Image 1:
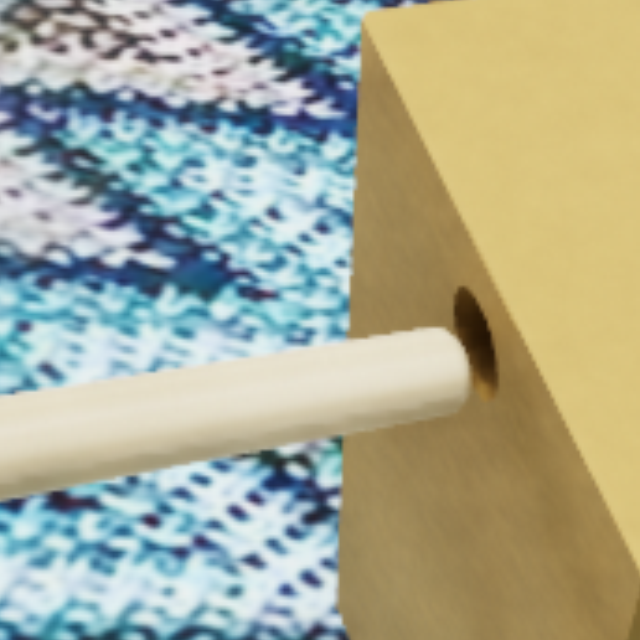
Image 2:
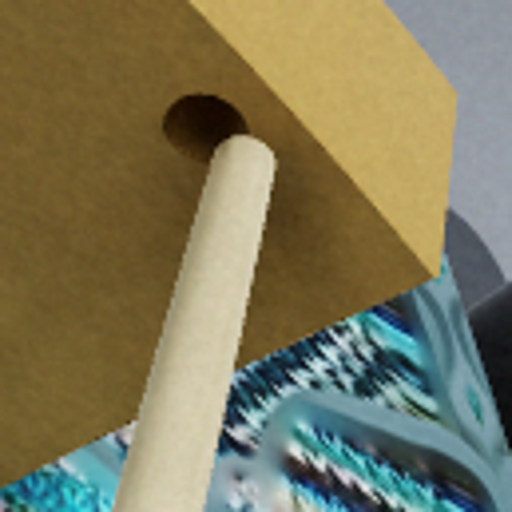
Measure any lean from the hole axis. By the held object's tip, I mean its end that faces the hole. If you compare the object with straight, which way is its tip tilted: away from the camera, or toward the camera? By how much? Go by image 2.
Away from the camera, 3 degrees

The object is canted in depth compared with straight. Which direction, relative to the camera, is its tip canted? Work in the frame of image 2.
Away from the camera

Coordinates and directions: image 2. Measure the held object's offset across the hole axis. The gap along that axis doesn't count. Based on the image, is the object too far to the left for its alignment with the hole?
No

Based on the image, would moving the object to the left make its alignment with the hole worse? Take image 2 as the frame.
No
